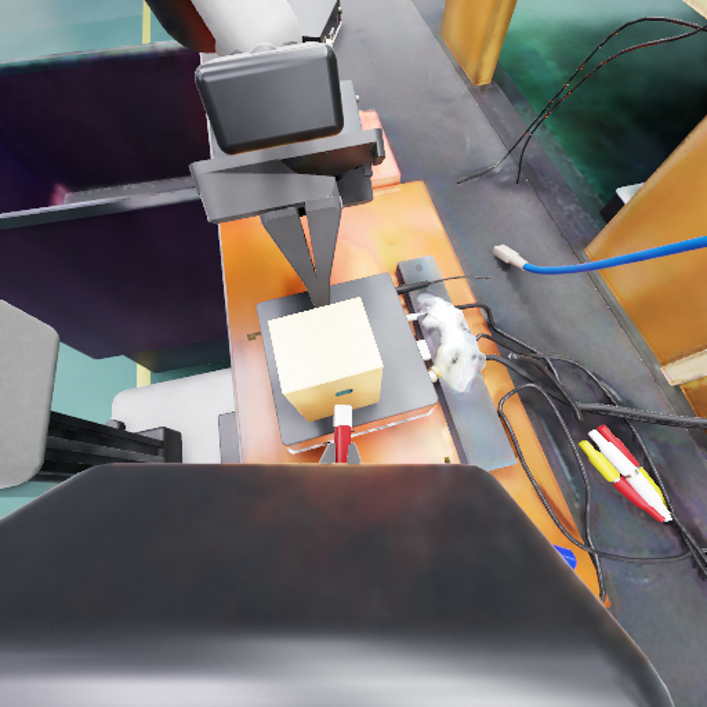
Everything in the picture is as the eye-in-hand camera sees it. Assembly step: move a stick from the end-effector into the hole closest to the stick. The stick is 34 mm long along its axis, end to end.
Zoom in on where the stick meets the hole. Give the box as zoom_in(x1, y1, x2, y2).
zoom_in(280, 350, 420, 490)
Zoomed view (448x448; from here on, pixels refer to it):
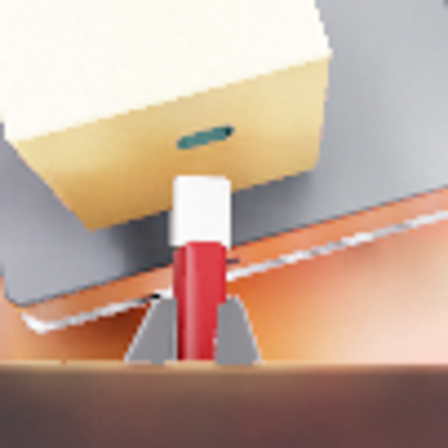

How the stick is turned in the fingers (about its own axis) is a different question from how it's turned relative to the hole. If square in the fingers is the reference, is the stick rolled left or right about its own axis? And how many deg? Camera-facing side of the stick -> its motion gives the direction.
Can't tell exactly from this view: probably between 0° and 40° right. A closer look or another angle would help.

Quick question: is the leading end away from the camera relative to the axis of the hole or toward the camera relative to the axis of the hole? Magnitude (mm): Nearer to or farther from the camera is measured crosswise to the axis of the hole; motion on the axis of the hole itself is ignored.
Can't tell exactly from this view: somewhere between 10 mm toward and 1 mm away. A closer look or another angle would help.

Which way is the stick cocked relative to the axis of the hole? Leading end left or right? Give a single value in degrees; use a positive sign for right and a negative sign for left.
16

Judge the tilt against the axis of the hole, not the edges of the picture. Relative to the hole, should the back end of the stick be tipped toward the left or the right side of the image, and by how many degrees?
Toward the right side, 16 degrees

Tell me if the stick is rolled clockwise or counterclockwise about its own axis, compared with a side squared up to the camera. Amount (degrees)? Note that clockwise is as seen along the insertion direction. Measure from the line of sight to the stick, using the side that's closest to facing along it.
Hard to tell from this view: probably between 35° clockwise and 5° counterclockwise. A closer look or another angle would help.

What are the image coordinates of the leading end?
x=201, y=179

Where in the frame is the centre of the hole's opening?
x=205, y=137

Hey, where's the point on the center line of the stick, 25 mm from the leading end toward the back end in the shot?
x=198, y=350

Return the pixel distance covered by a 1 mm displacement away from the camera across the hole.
1.7

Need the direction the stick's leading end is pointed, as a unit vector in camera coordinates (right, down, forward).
[0.00, -0.92, 0.39]

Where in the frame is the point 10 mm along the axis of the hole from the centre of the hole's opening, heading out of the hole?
x=222, y=196

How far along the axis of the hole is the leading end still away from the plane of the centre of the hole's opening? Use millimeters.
8 mm

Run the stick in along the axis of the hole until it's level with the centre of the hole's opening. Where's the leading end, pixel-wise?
x=188, y=131

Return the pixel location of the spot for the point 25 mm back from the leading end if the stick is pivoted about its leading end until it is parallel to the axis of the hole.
x=245, y=343
